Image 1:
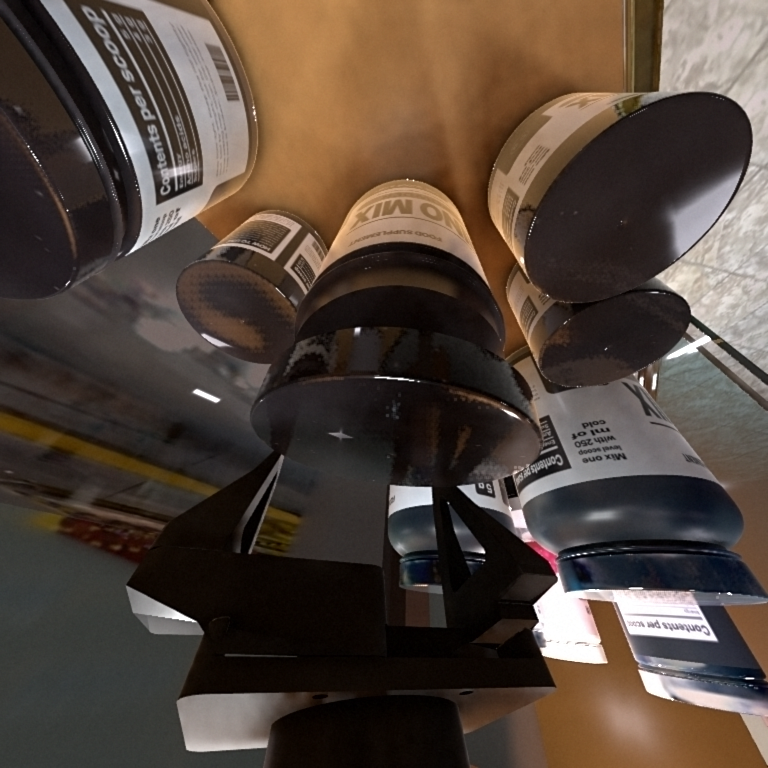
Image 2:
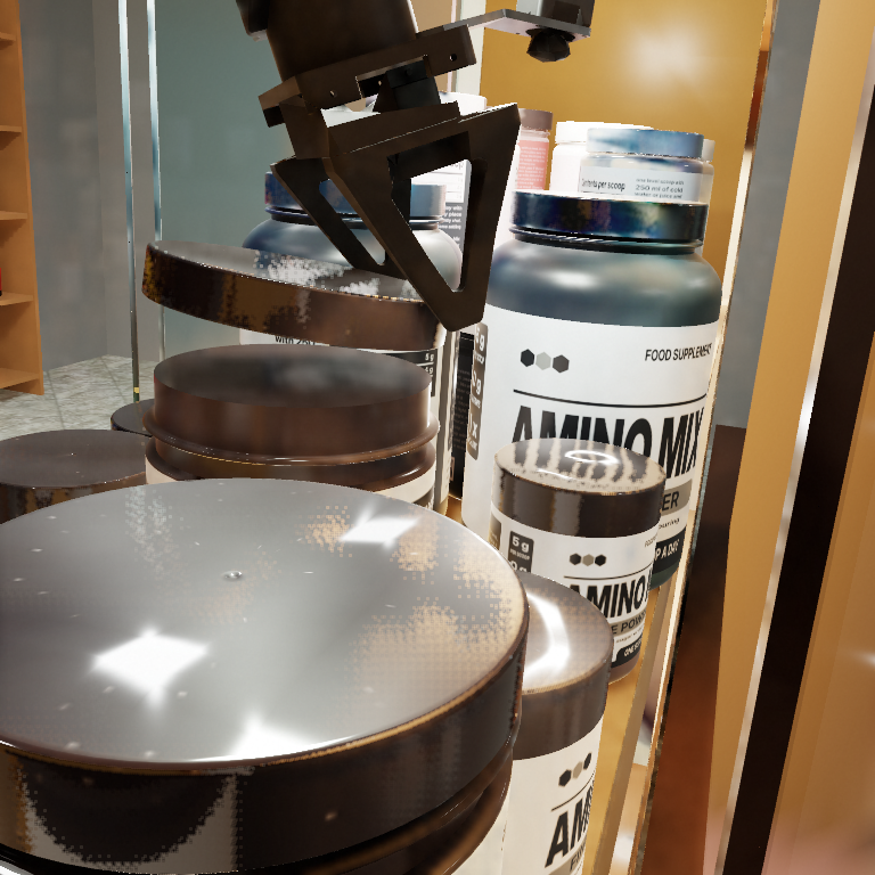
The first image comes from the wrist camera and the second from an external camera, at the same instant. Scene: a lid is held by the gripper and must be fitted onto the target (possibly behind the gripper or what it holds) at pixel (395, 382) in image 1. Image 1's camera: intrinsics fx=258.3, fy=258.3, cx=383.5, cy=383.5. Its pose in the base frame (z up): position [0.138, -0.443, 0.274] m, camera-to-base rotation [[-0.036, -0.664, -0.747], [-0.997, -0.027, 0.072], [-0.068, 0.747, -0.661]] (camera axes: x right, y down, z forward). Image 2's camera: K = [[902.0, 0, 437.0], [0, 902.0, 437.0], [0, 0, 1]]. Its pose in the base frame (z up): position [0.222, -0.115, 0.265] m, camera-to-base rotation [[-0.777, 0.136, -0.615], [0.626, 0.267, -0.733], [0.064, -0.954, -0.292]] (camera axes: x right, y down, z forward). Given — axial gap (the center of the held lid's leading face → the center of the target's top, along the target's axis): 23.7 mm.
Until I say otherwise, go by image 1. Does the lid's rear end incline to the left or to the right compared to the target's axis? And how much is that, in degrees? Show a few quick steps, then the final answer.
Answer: Leading end at [393, 417]
10 mm back along its center line: [391, 436]
If it were straight, that would be at [392, 434]
The difference has a component of 0.7 px to the left
At about 2.09 px/mm, that's 0.7 / 2.09 = 0.3 mm
Its rear end leans asin(0.3 / 10) = 2° that way, so its leading end points to the right
=> 2° left

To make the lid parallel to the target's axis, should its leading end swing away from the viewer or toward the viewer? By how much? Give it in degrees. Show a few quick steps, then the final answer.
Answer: Leading end at [393, 417]
10 mm back along its center line: [391, 436]
If it were straight, that would be at [392, 434]
The difference has a component of 1.4 px away from the viewer
At about 1.07 px/mm, that's 1.4 / 1.07 = 1.3 mm
Its rear end leans asin(1.3 / 10) = 7° that way, so its leading end points toward the viewer
=> 7° away

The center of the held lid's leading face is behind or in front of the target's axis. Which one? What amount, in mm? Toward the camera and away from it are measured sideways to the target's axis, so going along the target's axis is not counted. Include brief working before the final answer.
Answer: Image 1: leading end at [393, 417], target at [395, 382]
Image 2: leading end at [297, 315], target at [296, 371]
Let g be the gap along the axis, d the offset away from image 1's camera, and s the offset to the right in image 1
s ≈ 0.1 mm
In image 1 it looks 17.8 mm out along the axis: 0.74 g + 0.67 d = 17.8
In image 2 it looks 0.2 mm across the axis (right is positive): 0.88 d - 0.48 s = 0.2
Solving: g = 23.8 mm, d = 0.3 mm
=> 0.3 mm behind
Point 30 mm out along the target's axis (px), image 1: [392, 427]
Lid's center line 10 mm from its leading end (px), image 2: [301, 291]
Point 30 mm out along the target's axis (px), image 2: [297, 300]
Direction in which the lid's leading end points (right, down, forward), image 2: [-0.19, 0.95, 0.24]
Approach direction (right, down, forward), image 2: [-0.06, 0.95, 0.29]
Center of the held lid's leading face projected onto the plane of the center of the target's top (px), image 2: [296, 371]
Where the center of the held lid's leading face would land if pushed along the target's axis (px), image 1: [395, 382]

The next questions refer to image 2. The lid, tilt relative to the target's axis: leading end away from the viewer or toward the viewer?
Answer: Toward

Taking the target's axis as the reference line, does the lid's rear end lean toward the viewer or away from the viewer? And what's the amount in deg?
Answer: 2° away
